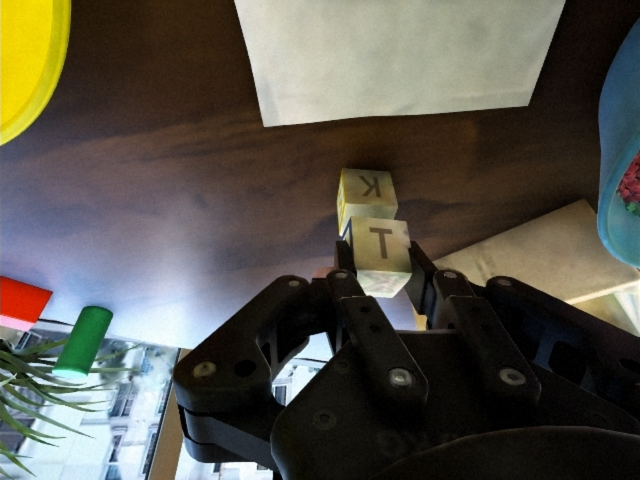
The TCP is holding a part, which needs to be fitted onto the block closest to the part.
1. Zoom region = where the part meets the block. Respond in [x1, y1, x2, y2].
[270, 170, 430, 330]
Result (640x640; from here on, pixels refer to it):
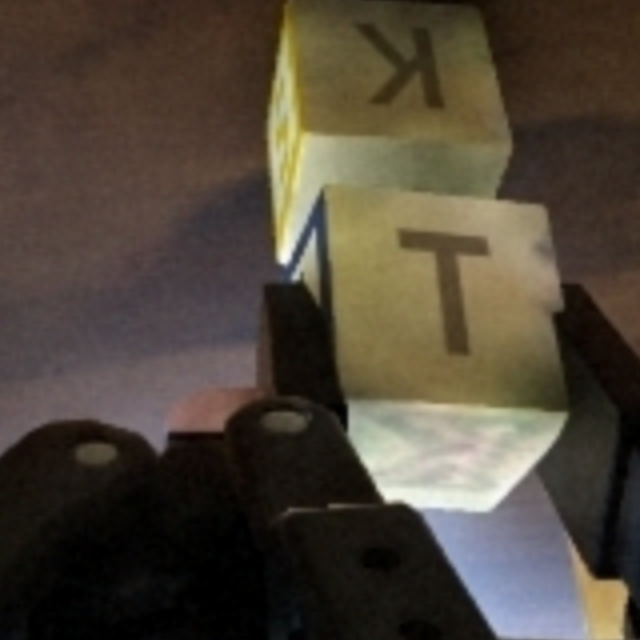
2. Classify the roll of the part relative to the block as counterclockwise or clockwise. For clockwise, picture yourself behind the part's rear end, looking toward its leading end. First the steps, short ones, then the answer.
Across its leading end, its midline runs from [293, 244] to [504, 266]
Matched to the block, that would run from [291, 251] to [508, 259]
So it's rolled about 6° clockwise
So: Clockwise
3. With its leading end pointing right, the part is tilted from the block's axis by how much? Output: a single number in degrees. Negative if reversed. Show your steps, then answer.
Leading end at [400, 255]
30 mm back along its center line: [422, 456]
If it were straight, that would be at [425, 445]
The difference has a component of 4.7 px left
At about 8.24 px/mm, that's 4.7 / 8.24 = 0.6 mm
Its rear end leans asin(0.6 / 30) = 1° that way, so its leading end points right
So: 1
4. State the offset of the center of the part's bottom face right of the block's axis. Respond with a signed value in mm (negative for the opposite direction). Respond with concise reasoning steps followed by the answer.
Leading end at [400, 255], block at [389, 210]
Gap along the axis ≈ 10.4 mm
Pushed straight on, it lands at [392, 198]
Its miss has a component of 4.3 px right
Scale that way ≈ 7.13 px/mm
Offset = 4.3 / 7.13 = 0.6 mm
So: 0.6
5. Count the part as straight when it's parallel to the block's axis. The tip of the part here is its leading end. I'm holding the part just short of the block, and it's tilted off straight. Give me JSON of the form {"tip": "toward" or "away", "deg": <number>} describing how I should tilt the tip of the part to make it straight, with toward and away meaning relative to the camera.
{"tip": "away", "deg": 5}
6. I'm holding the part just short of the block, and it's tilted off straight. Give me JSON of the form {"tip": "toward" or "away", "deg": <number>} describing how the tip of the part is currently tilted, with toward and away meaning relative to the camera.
{"tip": "toward", "deg": 5}
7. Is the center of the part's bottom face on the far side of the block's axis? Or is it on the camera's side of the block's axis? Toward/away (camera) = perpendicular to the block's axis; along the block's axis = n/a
Camera's side
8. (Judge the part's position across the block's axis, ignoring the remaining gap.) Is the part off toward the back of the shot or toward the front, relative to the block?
Toward the front
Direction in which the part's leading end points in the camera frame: [-0.01, -0.84, 0.54]
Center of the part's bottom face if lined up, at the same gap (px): [397, 266]
